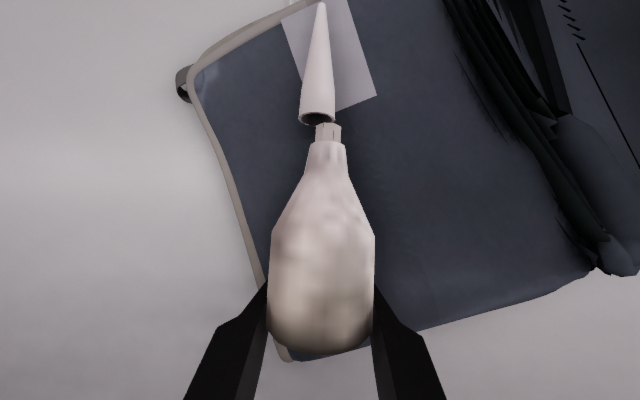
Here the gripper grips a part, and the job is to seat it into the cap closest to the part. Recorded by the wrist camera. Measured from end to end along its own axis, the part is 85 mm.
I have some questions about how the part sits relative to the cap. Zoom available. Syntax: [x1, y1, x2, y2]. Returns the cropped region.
[250, 90, 390, 230]
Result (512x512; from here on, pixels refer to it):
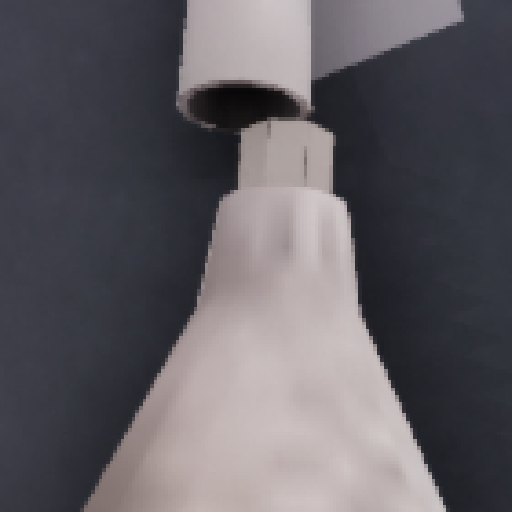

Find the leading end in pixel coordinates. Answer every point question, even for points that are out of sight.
x=287, y=140

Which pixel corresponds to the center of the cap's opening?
x=243, y=109

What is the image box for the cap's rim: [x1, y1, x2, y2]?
[187, 84, 300, 130]

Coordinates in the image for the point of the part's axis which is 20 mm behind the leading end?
x=279, y=299

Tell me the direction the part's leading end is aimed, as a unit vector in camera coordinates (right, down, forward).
[0.05, -0.99, 0.10]

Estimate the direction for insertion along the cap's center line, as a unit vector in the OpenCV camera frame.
[0.04, -1.00, 0.04]

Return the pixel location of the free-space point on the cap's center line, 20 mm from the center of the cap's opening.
x=236, y=278

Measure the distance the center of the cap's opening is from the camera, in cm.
10.1 cm

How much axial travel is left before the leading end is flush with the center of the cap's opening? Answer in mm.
1.6 mm

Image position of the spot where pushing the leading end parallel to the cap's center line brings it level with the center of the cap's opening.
x=287, y=127

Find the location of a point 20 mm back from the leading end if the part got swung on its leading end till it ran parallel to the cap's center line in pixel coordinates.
x=280, y=301

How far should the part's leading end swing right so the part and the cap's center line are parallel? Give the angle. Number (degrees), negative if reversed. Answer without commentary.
-1

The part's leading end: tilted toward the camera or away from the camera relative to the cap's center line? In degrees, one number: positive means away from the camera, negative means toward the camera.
4

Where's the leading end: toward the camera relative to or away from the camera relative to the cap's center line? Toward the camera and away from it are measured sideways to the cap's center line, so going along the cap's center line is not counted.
away
